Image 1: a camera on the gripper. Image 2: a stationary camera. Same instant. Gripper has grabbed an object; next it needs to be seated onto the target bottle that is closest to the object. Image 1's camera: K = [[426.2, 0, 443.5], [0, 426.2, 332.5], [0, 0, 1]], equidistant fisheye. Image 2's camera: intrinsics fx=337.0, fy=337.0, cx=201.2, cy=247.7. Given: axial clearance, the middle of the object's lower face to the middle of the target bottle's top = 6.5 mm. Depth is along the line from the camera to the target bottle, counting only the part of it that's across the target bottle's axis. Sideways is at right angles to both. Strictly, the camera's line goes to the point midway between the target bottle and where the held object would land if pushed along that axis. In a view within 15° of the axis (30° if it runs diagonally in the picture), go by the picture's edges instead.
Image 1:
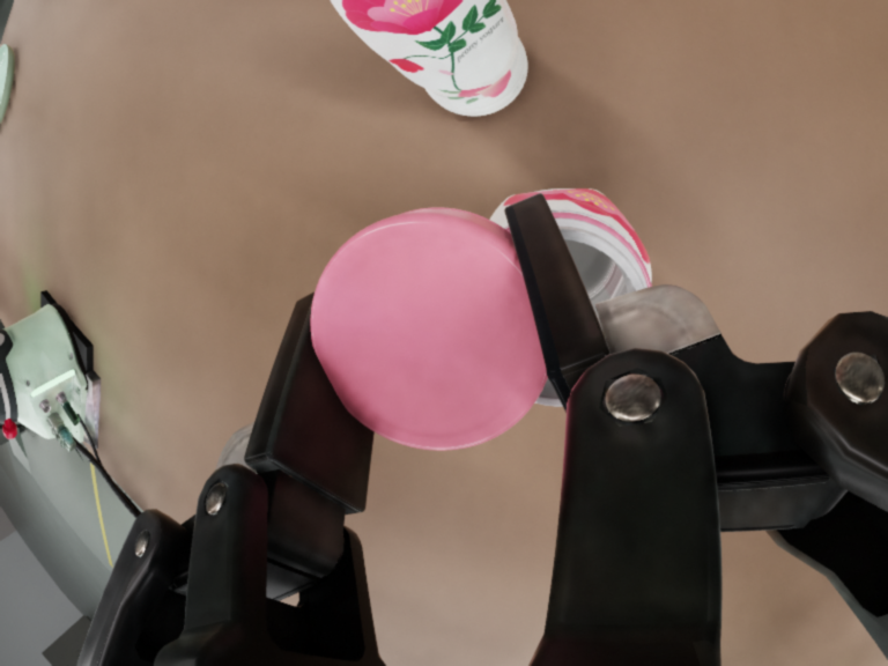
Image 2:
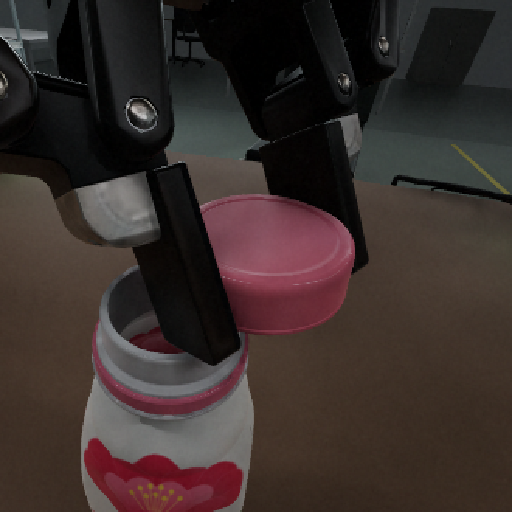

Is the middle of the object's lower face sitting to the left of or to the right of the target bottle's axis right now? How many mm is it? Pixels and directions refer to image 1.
19.2 mm left
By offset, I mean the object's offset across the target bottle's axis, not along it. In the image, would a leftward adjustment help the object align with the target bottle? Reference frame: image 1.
No
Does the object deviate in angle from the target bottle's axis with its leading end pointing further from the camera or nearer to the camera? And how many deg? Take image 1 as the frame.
1° nearer
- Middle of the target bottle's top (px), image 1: (559, 323)
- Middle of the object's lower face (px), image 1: (439, 321)
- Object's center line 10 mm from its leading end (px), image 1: (425, 340)
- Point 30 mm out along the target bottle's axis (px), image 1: (557, 387)
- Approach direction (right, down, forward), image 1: [0.26, -0.27, 0.92]
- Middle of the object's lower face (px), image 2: (258, 272)
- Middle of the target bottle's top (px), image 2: (172, 300)
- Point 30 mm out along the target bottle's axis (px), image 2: (173, 187)
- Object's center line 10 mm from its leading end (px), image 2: (262, 237)
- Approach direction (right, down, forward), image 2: [-0.06, 0.81, 0.58]
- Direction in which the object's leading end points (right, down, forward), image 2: [0.01, 0.83, 0.56]
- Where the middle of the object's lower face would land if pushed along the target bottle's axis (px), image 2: (254, 291)
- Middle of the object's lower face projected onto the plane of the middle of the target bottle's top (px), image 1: (448, 313)
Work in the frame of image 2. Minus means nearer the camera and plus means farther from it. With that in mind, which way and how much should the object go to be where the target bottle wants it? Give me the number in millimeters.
-6.6 mm
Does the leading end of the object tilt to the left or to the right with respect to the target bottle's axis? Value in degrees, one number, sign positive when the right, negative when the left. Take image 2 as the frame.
+4
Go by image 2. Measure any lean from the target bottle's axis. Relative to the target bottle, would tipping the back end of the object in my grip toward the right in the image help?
Yes
